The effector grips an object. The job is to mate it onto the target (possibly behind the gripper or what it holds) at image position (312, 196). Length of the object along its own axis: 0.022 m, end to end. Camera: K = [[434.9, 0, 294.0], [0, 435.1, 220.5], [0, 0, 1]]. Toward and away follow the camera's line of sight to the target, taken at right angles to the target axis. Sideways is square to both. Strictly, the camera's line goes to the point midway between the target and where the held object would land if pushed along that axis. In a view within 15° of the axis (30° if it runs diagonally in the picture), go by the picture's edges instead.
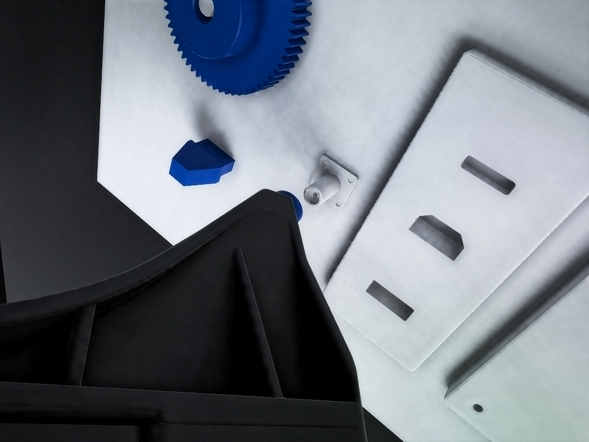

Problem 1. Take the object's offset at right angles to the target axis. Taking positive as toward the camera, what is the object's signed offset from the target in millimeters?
-8.9 mm
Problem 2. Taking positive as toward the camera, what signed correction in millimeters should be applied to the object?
+8.9 mm
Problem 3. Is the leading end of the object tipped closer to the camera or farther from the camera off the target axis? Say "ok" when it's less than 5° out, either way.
ok
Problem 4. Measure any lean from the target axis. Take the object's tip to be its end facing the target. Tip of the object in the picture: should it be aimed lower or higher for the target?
lower
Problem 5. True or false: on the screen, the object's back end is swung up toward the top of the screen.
False
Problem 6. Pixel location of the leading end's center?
(286, 207)
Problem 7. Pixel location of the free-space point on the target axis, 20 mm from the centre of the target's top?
(281, 218)
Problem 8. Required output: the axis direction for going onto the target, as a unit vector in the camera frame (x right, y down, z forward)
[0.55, -0.40, 0.73]
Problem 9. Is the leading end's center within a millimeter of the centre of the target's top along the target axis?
no
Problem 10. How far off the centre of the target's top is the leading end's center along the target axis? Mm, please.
5.0 mm
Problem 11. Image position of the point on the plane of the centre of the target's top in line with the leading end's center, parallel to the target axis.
(294, 202)
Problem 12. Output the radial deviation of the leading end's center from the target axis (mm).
9.2 mm
